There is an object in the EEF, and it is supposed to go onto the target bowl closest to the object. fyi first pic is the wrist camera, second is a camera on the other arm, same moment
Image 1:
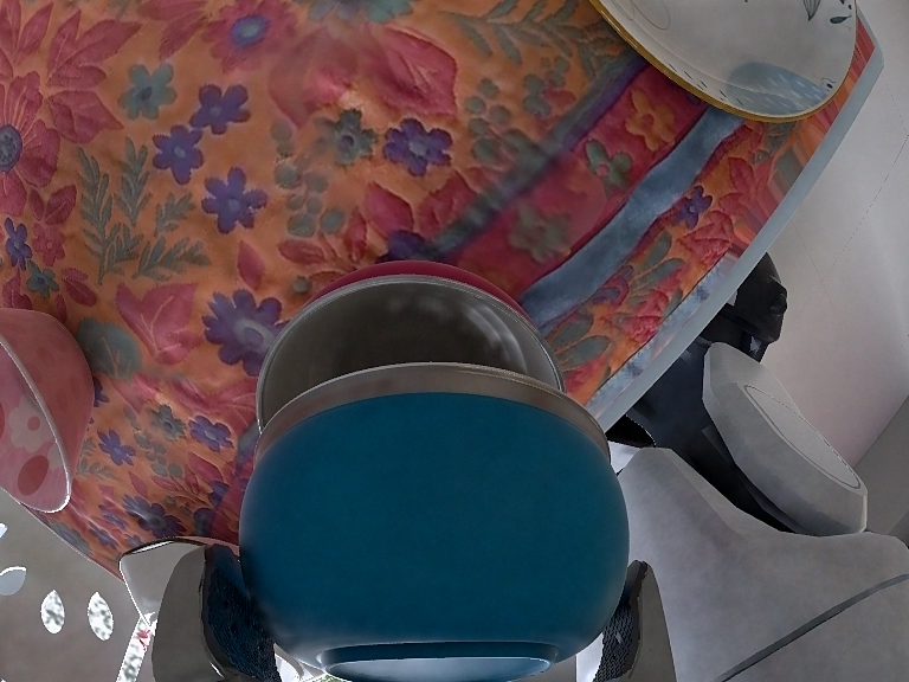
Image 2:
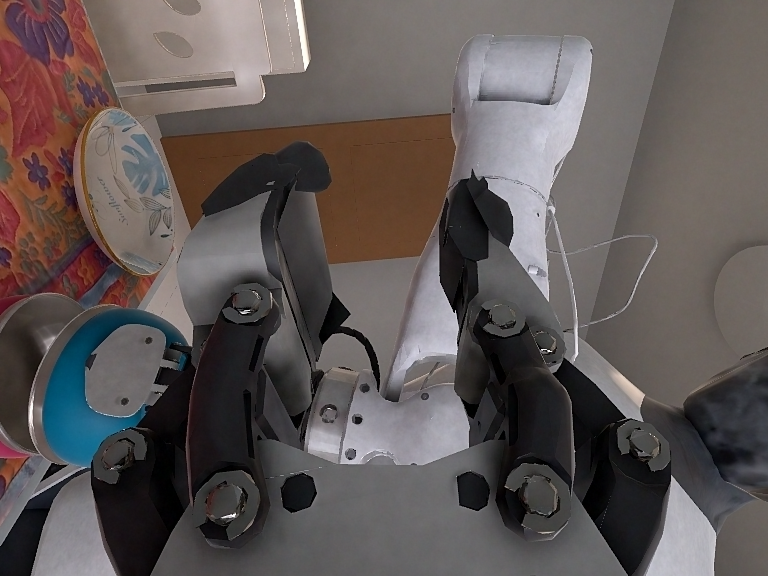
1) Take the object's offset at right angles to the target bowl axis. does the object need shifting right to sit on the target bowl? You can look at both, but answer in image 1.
no
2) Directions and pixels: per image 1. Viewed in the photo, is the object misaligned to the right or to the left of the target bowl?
Right
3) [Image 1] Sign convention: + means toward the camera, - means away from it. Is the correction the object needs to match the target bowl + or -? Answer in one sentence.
The correction is +.
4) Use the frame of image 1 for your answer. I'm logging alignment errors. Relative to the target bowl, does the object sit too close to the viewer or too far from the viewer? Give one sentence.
It sits too far from the viewer.
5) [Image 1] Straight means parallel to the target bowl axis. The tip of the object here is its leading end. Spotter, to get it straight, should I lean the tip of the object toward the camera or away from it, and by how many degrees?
Away from the camera, 14°
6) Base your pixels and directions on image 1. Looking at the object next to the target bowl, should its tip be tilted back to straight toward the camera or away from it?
Its tip should be tilted back away from the camera.
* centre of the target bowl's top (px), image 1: (410, 434)
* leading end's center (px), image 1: (432, 497)
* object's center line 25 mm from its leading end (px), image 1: (434, 563)
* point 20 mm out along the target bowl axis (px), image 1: (409, 468)
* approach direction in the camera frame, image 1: [-0.06, -0.39, 0.92]
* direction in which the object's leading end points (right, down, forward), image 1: [-0.05, -0.60, 0.80]
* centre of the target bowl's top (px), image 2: (57, 371)
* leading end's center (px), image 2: (94, 381)
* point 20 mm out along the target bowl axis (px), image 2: (83, 368)
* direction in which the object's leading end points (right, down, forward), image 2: [-0.99, -0.14, 0.05]
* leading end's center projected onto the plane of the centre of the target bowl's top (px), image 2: (63, 384)
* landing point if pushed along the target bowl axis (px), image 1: (431, 453)
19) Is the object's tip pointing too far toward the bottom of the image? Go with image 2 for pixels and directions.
No
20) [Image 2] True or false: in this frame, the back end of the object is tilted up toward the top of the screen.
False
